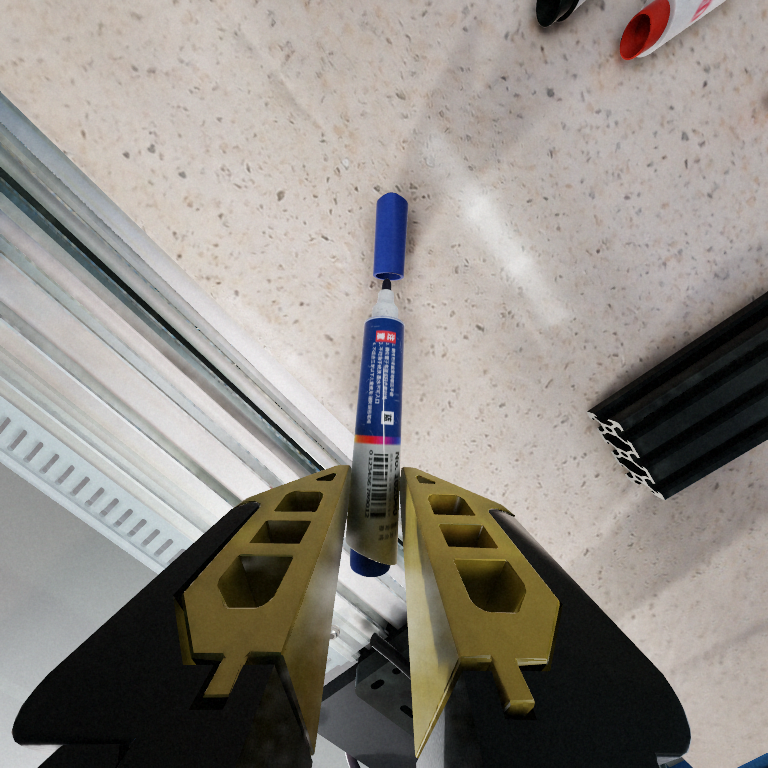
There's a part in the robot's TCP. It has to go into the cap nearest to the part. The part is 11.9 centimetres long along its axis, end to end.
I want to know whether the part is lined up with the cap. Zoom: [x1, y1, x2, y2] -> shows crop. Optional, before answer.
[330, 230, 450, 350]
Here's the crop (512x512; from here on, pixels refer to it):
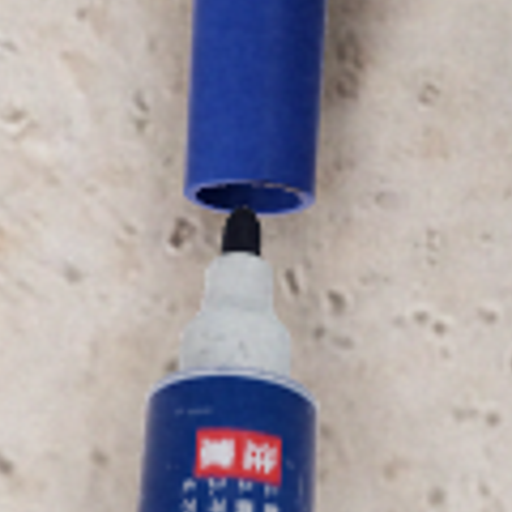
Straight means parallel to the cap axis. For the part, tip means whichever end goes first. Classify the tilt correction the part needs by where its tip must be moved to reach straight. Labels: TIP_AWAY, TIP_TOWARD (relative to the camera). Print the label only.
TIP_TOWARD
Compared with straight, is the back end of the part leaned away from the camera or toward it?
Toward the camera
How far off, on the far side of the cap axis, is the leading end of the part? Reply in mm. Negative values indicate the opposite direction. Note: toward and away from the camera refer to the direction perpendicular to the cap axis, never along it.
-6.4
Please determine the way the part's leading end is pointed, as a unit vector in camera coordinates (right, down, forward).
[0.05, -0.98, 0.20]
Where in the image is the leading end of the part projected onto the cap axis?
(247, 223)
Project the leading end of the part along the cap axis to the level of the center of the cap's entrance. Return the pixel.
(245, 183)
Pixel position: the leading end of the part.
(243, 209)
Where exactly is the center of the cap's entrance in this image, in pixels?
(248, 199)
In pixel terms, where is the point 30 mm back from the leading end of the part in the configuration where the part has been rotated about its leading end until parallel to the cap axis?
(228, 483)
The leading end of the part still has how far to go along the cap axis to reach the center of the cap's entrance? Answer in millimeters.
2.7 mm
